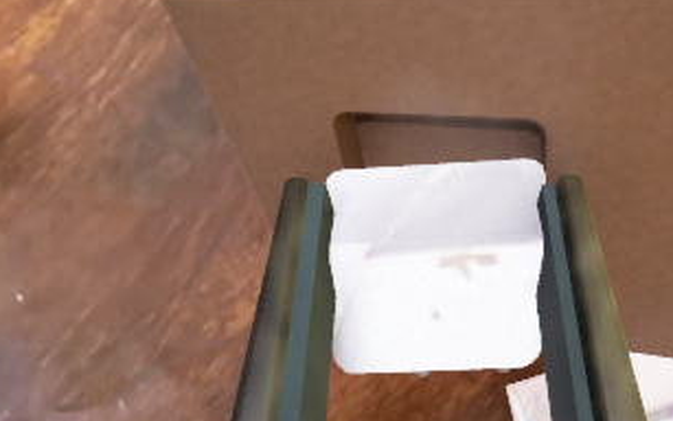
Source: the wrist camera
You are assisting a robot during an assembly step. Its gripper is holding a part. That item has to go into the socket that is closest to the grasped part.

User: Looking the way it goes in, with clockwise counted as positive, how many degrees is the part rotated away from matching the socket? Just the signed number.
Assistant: +4

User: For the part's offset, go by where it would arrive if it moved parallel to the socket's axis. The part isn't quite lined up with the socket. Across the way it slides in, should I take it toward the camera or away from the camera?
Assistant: toward

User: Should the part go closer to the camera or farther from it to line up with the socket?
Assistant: Closer

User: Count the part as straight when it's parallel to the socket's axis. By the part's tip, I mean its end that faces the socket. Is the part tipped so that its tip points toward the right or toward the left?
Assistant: Its tip points toward the left.

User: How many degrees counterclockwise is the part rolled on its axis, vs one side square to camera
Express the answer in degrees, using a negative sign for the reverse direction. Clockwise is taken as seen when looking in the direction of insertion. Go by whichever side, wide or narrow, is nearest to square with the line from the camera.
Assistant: 5

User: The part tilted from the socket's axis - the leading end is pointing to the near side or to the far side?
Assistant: Far side

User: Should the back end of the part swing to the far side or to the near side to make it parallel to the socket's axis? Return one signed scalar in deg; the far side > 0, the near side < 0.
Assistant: 4
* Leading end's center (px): [435, 228]
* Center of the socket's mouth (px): [440, 192]
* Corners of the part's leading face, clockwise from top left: [315, 166], [539, 152], [535, 279], [352, 288]
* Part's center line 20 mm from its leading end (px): [434, 309]
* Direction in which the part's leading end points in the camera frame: [0.01, -0.61, 0.79]
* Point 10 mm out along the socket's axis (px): [429, 226]
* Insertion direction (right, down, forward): [0.25, -0.60, 0.76]
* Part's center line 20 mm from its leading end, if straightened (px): [410, 307]
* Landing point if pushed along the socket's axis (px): [443, 201]
